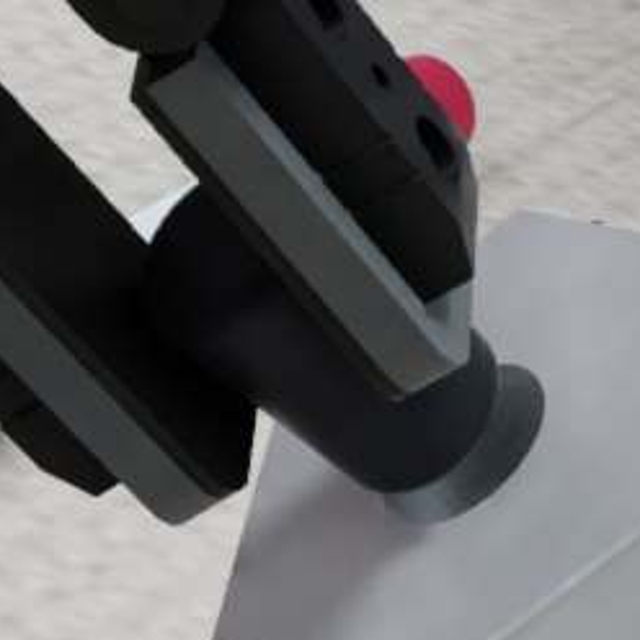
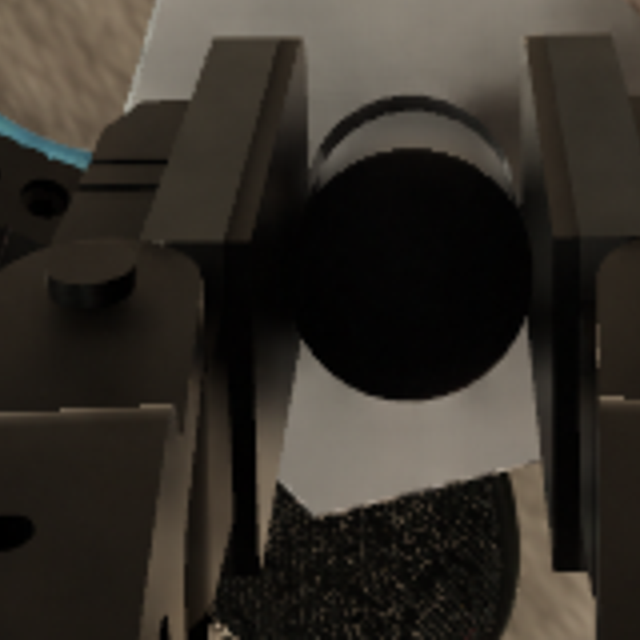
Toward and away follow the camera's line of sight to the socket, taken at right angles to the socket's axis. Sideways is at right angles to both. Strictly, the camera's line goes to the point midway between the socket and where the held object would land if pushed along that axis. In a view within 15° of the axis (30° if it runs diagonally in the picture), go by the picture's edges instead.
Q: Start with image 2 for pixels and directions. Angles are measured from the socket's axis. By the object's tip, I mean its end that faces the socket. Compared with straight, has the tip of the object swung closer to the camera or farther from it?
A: farther
